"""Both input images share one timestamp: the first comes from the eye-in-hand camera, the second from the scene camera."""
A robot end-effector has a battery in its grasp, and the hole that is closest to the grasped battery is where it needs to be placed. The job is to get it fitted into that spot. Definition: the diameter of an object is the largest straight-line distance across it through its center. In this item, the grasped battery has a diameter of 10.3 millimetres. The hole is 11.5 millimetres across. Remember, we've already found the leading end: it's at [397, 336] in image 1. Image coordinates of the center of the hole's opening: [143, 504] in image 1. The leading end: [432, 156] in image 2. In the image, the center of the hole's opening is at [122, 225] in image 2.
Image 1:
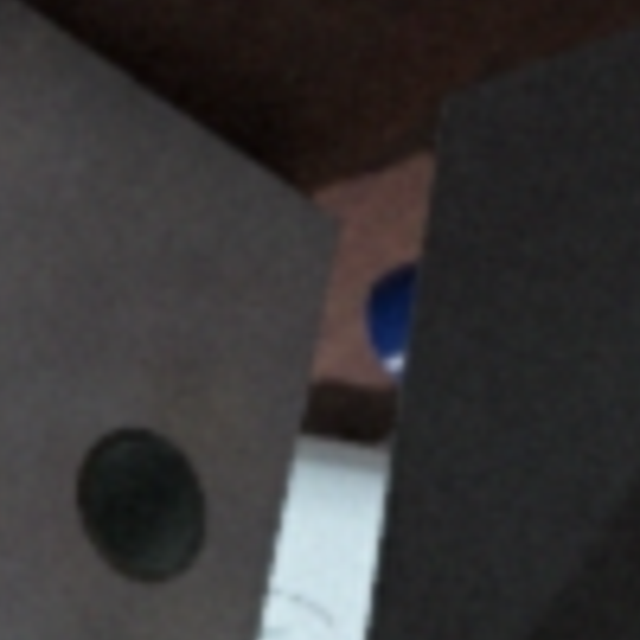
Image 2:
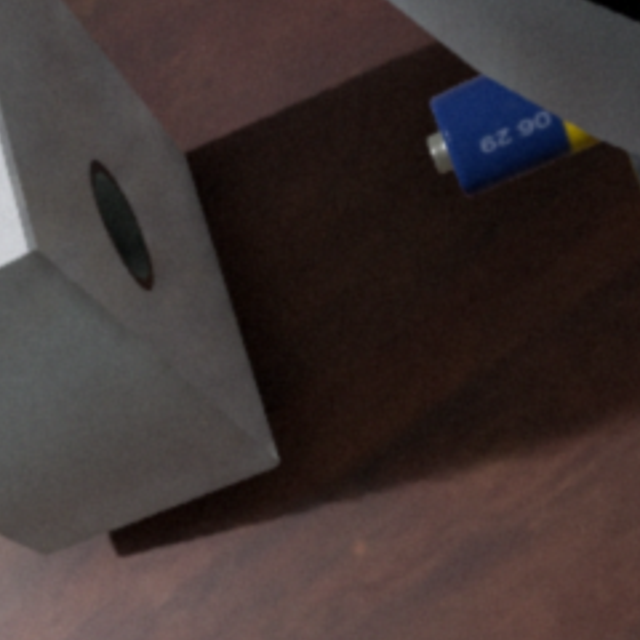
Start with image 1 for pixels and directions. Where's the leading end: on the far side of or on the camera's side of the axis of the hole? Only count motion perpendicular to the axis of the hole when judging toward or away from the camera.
Far side
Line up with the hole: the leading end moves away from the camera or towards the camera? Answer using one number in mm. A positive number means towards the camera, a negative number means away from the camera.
8
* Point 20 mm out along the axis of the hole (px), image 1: [287, 460]
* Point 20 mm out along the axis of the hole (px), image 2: [313, 130]
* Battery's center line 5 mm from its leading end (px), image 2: [485, 132]
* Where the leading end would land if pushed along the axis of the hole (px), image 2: [165, 282]
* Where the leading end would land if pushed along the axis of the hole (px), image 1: [186, 413]
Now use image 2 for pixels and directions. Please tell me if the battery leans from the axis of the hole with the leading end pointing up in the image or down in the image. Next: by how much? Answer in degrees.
Up, 1°
